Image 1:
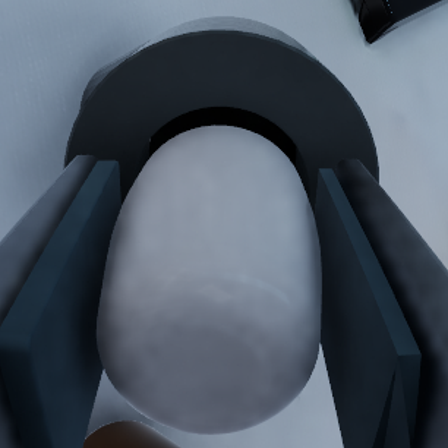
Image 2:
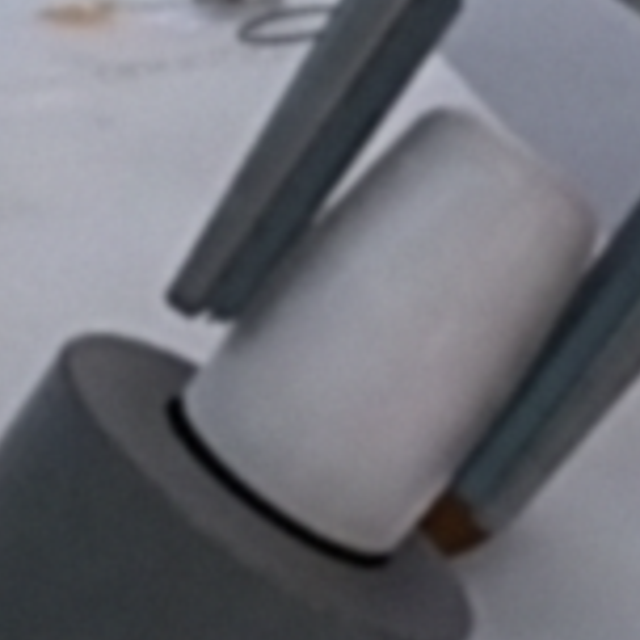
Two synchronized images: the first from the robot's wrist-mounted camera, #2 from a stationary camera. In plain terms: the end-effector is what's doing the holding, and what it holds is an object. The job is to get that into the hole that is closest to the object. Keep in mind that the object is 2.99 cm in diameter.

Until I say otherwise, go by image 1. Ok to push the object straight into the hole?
No. Shift the object 2.2 mm towards the camera. Then push it straight in.
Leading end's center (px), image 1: [219, 208]
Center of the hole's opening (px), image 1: [220, 194]
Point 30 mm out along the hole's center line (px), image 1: [215, 286]
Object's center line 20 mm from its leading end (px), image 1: [214, 262]
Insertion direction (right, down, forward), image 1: [0.04, -0.40, 0.92]
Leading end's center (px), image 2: [290, 468]
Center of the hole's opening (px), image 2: [280, 480]
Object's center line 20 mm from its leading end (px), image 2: [395, 330]
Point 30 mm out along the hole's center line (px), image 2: [440, 266]
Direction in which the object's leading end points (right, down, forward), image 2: [-0.61, 0.77, 0.20]
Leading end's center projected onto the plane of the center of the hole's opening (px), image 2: [284, 476]
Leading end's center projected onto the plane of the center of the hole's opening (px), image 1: [219, 206]
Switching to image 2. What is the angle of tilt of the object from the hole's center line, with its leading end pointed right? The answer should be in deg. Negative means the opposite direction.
-1
